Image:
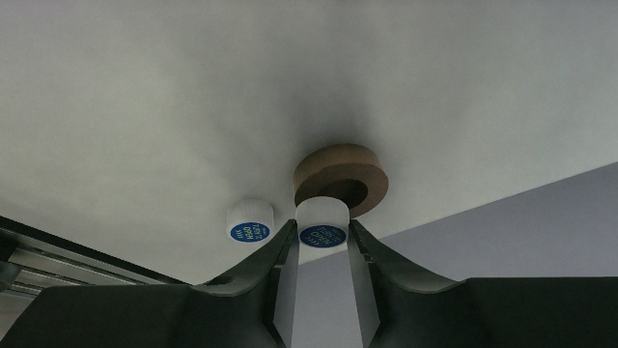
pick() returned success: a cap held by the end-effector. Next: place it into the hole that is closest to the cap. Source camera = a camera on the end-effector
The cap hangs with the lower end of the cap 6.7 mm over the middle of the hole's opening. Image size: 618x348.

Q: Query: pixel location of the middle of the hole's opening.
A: [342, 196]
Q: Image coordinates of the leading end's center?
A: [322, 212]
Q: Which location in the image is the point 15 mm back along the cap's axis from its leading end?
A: [322, 235]
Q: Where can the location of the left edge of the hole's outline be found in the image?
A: [316, 202]
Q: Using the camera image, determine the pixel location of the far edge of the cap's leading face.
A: [326, 225]
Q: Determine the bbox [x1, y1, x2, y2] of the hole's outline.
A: [315, 179, 368, 211]
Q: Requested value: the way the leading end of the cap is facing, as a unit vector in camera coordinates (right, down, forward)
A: [0.02, -0.74, 0.67]
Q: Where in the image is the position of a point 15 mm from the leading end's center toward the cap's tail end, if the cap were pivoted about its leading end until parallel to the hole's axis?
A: [326, 235]
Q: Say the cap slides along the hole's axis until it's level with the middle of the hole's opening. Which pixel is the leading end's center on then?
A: [320, 202]
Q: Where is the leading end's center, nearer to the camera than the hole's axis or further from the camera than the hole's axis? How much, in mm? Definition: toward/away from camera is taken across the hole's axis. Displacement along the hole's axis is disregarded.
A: Further, 1.0 mm
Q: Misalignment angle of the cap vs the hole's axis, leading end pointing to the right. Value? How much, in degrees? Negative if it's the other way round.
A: 8.5
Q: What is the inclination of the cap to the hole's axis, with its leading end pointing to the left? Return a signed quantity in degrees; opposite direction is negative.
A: -8.5
